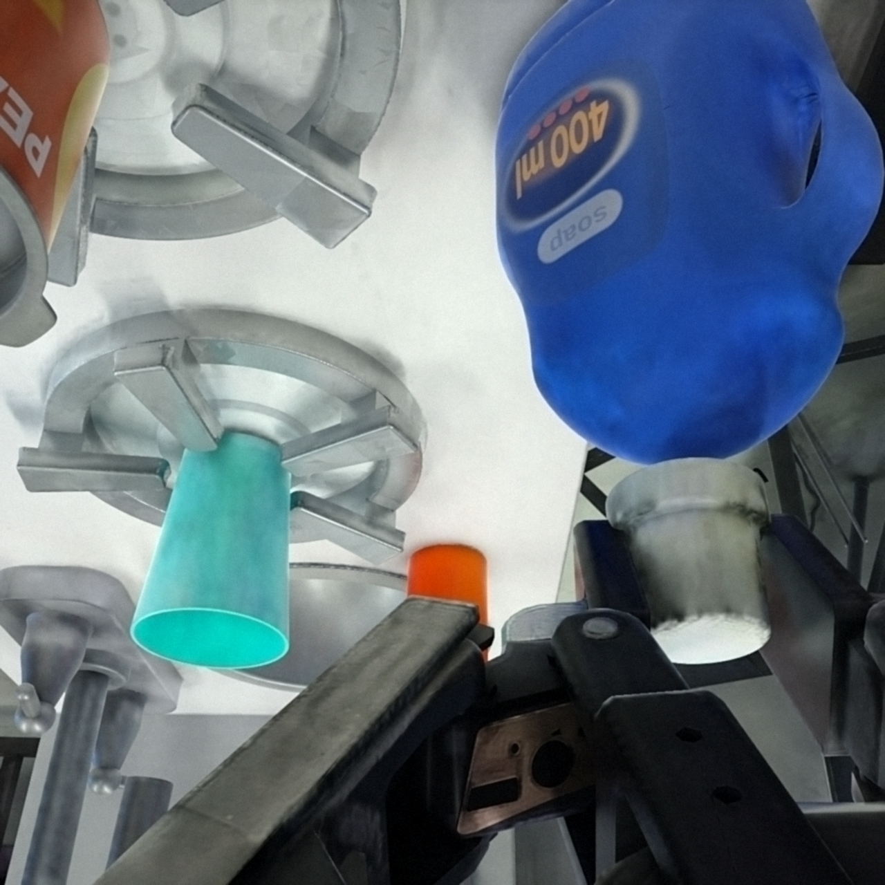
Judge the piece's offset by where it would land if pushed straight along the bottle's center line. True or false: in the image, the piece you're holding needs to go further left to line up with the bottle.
False
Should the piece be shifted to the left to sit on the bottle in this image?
No
